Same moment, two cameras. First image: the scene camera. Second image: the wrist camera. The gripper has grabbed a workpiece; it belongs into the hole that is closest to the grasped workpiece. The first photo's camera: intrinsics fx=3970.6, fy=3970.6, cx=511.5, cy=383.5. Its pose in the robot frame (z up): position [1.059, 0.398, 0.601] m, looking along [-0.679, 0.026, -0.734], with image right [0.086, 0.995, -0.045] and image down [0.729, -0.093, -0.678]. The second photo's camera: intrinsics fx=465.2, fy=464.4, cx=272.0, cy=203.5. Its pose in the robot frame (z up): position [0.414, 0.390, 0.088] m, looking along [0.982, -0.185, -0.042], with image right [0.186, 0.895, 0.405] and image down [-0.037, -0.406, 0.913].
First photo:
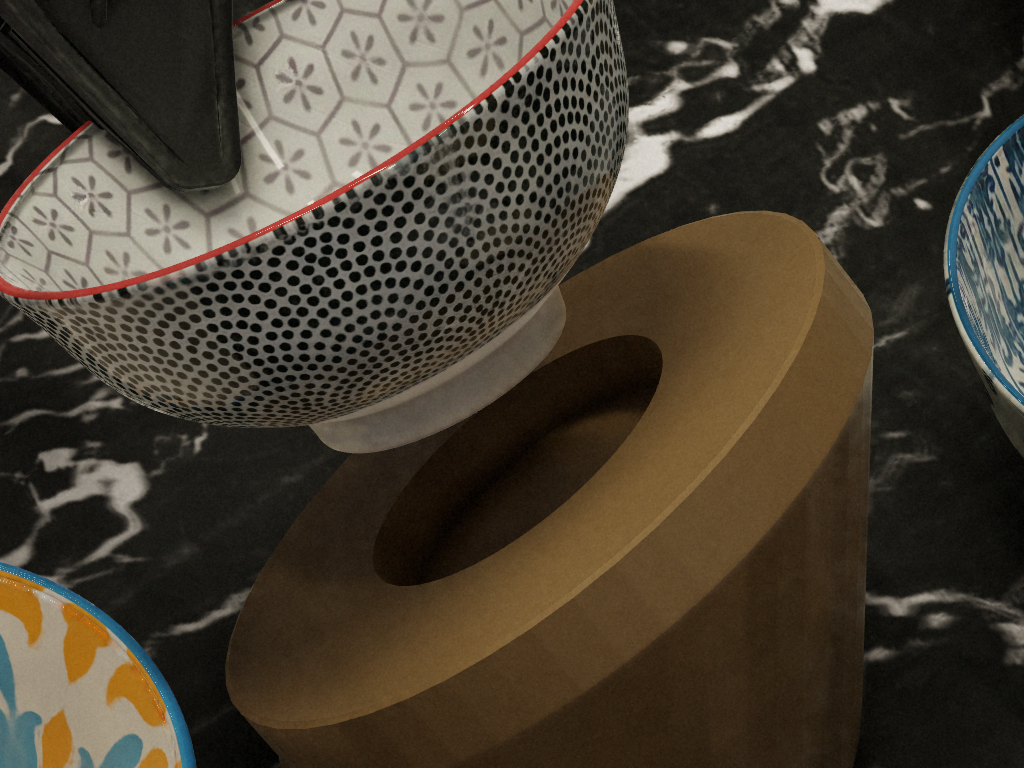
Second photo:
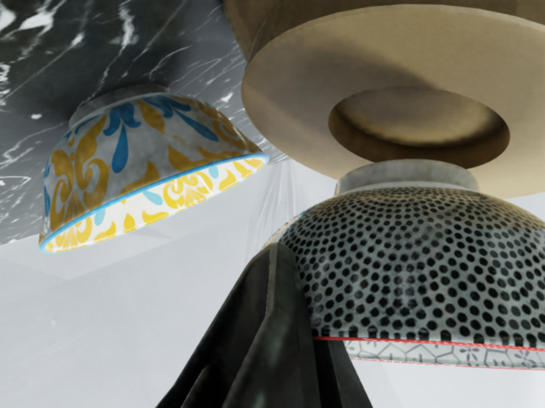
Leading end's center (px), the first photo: (444,374)
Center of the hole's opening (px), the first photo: (515,458)
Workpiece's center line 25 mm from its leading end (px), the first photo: (377,256)
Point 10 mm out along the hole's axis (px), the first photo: (481,417)
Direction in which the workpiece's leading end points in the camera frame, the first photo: [0.45, 0.81, 0.37]
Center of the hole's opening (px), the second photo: (413,135)
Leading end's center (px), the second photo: (403,187)
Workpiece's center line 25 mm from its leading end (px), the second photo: (405,255)
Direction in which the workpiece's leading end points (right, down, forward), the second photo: [0.07, -0.94, 0.34]
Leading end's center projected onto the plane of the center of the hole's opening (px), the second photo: (412,136)
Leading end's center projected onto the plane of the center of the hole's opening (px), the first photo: (515,459)
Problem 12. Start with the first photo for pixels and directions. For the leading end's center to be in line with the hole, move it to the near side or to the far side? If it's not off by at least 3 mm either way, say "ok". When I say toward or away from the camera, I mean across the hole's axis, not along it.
ok
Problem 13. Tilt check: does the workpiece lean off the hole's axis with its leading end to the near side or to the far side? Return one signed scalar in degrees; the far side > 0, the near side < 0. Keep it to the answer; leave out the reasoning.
2.8
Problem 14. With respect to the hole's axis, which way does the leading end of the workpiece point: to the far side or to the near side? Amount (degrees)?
2.8° to the far side
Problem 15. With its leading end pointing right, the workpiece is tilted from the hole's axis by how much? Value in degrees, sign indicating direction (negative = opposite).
-9.7
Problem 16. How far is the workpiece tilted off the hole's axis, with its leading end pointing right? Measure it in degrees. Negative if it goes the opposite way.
-9.7
